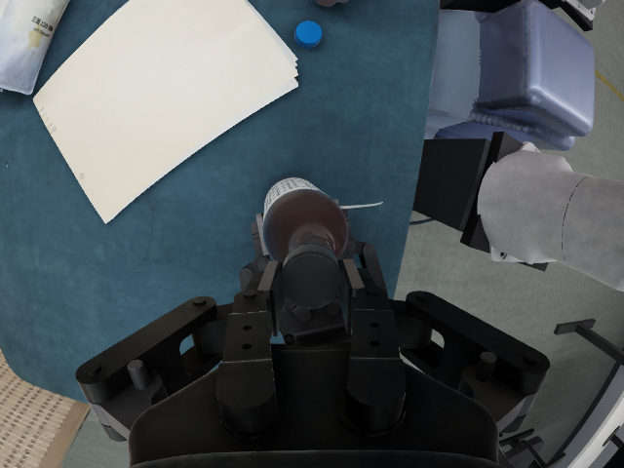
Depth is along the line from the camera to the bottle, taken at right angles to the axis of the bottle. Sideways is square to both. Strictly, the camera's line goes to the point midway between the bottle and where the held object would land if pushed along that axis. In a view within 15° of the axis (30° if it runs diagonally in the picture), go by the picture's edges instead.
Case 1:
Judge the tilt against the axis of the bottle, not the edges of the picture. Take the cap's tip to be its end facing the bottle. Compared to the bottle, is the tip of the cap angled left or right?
Right.
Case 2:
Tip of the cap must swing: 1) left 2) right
1
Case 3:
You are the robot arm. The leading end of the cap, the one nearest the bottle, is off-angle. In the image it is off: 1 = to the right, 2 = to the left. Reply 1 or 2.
1
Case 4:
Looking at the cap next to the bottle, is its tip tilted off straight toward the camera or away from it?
Its tip is tilted off away from the camera.
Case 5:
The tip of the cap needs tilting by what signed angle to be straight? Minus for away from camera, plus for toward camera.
+7°
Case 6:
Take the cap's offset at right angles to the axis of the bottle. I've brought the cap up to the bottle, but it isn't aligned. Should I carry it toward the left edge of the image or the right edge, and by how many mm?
The right edge, 5.9 mm
